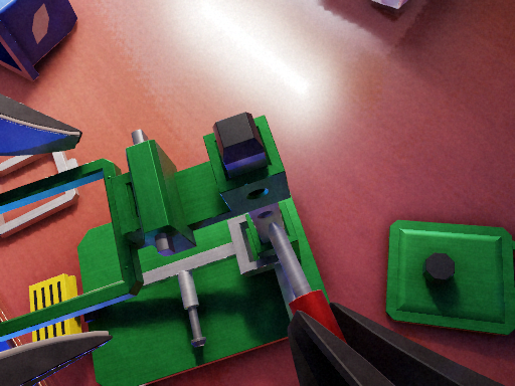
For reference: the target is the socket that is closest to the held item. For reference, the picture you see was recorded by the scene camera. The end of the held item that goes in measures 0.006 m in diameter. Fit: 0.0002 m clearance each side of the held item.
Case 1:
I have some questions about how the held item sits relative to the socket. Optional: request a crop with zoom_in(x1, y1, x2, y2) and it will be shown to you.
zoom_in(190, 180, 340, 330)
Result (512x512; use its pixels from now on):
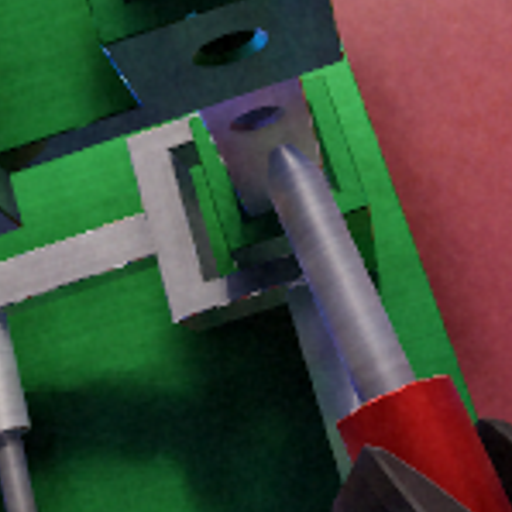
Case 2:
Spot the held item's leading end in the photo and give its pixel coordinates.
[280, 148]
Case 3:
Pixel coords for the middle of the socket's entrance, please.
[228, 47]
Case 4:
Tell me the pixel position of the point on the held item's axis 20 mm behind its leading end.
[355, 319]
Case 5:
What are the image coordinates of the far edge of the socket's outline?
[232, 57]
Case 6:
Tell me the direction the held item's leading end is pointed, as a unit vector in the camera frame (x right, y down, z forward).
[-0.37, -0.83, 0.43]
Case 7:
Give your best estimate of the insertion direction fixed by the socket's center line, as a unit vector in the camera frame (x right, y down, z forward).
[-0.29, -0.88, 0.36]
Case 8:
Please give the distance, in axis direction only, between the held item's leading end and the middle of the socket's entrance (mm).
12.3
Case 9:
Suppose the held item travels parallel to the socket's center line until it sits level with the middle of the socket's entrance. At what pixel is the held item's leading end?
[245, 46]
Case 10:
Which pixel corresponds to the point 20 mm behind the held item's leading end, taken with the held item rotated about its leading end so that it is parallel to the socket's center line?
[340, 328]
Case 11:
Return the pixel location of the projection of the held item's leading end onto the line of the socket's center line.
[263, 150]
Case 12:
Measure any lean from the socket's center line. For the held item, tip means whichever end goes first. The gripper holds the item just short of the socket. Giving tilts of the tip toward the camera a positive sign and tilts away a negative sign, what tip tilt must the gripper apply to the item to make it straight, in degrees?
+4.2°
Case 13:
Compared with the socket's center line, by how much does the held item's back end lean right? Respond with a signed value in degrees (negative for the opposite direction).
+5.0
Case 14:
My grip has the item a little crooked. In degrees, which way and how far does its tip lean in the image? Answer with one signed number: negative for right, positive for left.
5.0°
